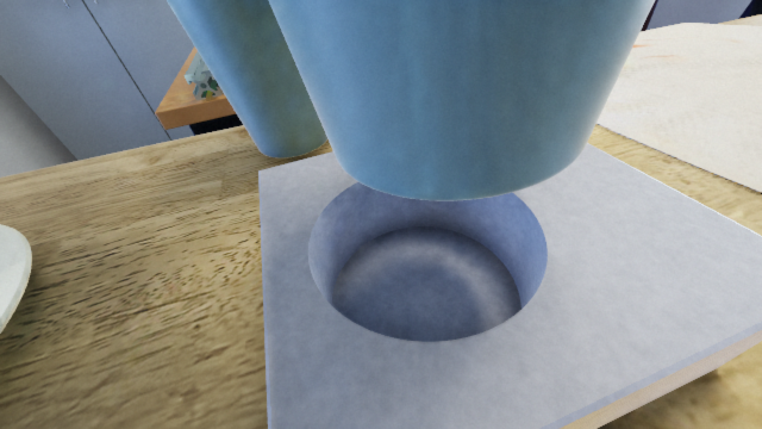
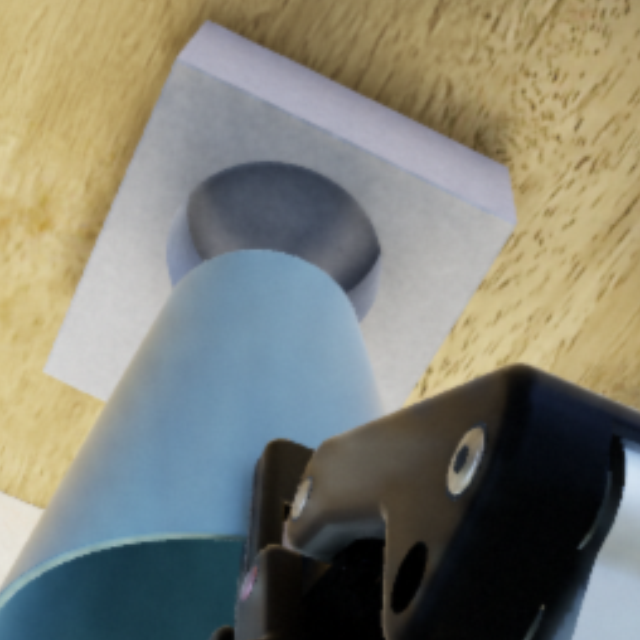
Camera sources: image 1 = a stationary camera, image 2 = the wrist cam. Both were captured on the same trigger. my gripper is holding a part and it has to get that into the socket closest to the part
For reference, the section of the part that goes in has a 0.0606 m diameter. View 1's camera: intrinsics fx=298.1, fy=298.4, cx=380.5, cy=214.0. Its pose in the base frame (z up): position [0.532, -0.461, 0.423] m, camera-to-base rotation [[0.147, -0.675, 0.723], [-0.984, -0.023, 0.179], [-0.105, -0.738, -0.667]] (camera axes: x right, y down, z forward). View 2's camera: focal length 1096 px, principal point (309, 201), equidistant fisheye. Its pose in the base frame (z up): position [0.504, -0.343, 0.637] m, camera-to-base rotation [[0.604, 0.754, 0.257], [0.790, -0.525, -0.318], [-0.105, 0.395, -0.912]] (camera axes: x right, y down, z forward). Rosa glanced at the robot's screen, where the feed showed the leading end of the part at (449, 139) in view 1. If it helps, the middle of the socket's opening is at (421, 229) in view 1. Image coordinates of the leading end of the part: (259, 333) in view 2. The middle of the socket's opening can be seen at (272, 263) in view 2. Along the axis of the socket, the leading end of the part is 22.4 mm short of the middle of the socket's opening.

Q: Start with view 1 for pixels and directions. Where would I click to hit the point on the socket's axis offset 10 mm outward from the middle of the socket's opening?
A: (420, 200)
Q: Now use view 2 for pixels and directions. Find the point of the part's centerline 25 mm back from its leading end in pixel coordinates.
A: (253, 387)
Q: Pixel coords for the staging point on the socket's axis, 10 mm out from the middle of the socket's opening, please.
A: (267, 279)
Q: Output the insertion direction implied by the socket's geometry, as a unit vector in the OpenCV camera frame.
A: [0.10, -0.40, 0.91]
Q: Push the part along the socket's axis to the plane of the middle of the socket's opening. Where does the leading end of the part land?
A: (270, 294)
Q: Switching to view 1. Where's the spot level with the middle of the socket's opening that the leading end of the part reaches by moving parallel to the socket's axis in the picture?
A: (445, 211)
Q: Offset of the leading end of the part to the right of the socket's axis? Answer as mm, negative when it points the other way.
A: 6.6
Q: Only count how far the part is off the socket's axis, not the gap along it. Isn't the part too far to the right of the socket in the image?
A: Yes
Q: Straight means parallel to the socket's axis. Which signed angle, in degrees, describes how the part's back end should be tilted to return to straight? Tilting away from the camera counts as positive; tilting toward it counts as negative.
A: -4°
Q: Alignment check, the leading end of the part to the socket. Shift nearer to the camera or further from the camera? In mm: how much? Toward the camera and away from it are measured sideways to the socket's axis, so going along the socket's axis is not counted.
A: 7.4 mm nearer
